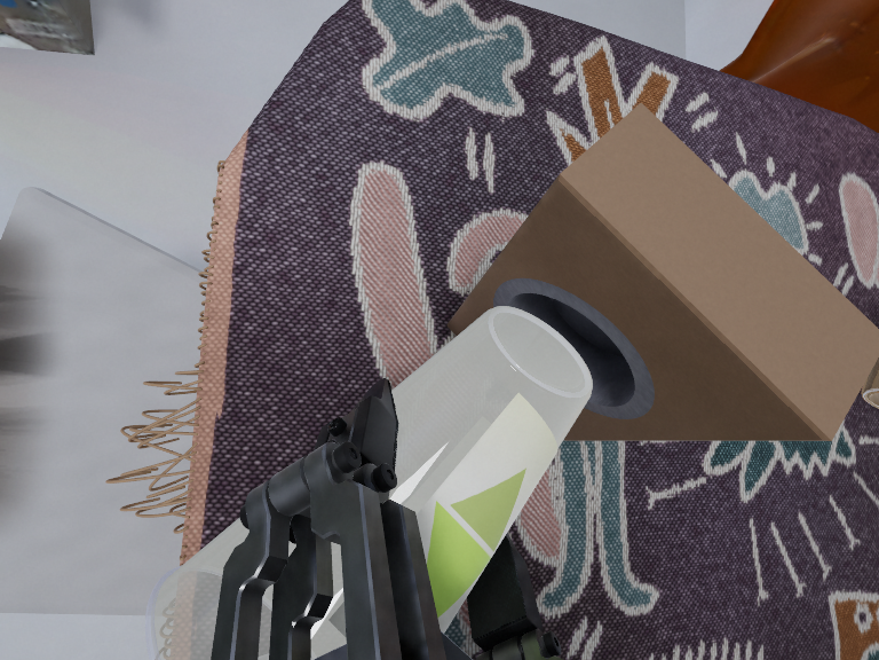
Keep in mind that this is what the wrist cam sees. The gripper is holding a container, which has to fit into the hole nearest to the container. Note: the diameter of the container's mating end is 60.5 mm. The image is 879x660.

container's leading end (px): (536, 349)
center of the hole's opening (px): (563, 351)
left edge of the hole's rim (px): (507, 303)
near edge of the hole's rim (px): (593, 322)
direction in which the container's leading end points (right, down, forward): [0.66, -0.69, 0.31]
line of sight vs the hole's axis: 63 degrees
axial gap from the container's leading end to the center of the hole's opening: 3.3 mm
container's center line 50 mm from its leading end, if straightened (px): (457, 433)
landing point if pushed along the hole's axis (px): (541, 344)
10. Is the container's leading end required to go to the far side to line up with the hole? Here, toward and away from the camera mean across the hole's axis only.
no
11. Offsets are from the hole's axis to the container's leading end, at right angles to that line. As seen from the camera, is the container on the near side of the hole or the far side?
far
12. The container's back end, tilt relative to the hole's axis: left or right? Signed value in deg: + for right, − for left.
+3
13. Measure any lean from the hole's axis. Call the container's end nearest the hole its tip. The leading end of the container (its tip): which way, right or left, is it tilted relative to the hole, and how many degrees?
Left, 3°
